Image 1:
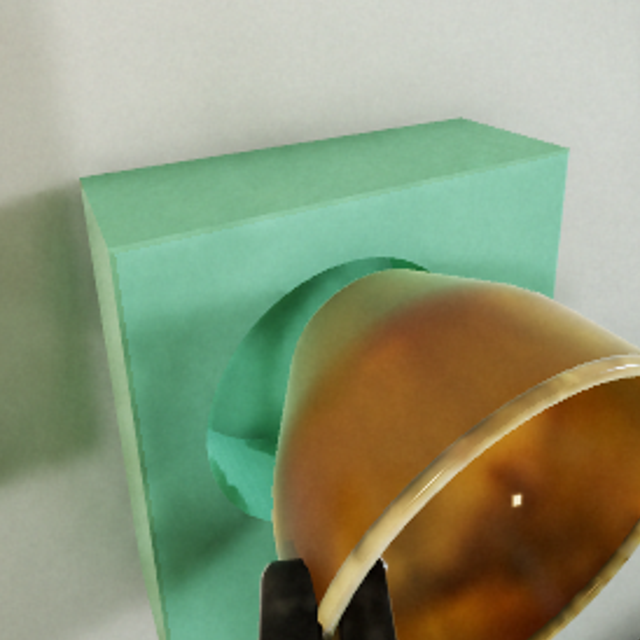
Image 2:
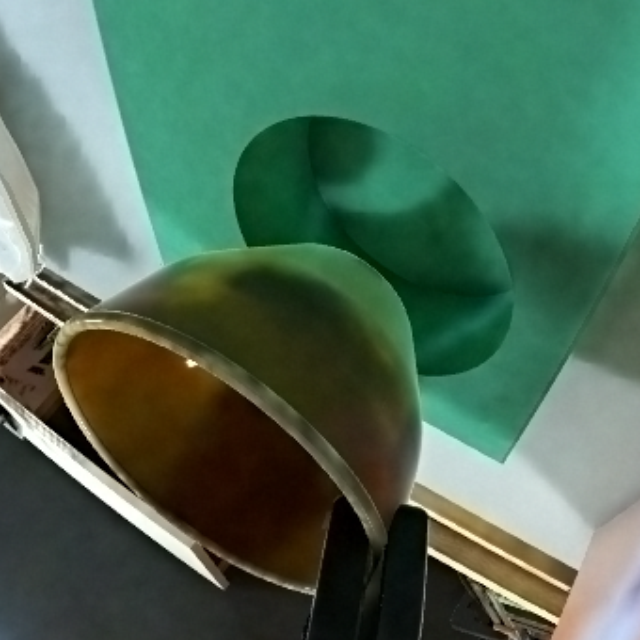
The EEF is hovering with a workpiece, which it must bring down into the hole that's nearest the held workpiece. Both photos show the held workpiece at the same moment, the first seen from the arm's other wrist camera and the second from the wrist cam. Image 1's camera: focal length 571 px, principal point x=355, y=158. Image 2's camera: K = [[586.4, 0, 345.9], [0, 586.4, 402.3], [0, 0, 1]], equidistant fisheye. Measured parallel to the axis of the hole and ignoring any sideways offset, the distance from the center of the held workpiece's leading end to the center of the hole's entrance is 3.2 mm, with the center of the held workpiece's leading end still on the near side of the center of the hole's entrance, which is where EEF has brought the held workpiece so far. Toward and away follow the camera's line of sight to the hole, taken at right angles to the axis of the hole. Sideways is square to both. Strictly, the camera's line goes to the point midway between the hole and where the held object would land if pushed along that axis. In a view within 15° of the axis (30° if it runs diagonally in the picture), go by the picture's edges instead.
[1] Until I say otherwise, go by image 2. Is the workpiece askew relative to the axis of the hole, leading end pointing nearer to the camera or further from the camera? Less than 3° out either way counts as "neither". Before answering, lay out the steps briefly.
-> If it were straight, the workpiece would be seen about 58° from end-on
It's seen about 49° from end-on
Its rear end leans 58 - 49 = 9° nearer to the camera, so its leading end points further from the camera
=> Further
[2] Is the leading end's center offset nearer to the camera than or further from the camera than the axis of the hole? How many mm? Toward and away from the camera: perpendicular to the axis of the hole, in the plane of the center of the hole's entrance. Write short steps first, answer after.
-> Image 2: leading end at x=338, y=312, hole at x=360, y=261
Image 1: leading end at x=367, y=337, hole at x=349, y=392
Let g be the gap along the axis, d the offset away from image 2's camera, and s the offset to the right in image 2
s ≈ 3.5 mm
In image 2 it looks 11.8 mm out along the axis: 0.79 g + 0.61 d - 0.01 s = 11.8
In image 1 it looks -5.5 mm out along the axis: 0.74 g - 0.39 d - 0.55 s = -5.5
Solving: g = 3.2 mm, d = 15.2 mm
=> Further, 15.2 mm
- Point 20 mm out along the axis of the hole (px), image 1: x=399, y=450
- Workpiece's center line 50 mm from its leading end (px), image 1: x=526, y=551
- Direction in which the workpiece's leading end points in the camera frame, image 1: [-0.46, -0.40, 0.80]
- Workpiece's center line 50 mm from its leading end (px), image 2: x=203, y=476
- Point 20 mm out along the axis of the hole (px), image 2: x=304, y=326
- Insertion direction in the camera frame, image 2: [0.53, -0.73, 0.43]
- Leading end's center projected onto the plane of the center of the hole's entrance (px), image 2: x=345, y=303
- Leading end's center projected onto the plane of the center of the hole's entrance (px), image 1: x=360, y=330
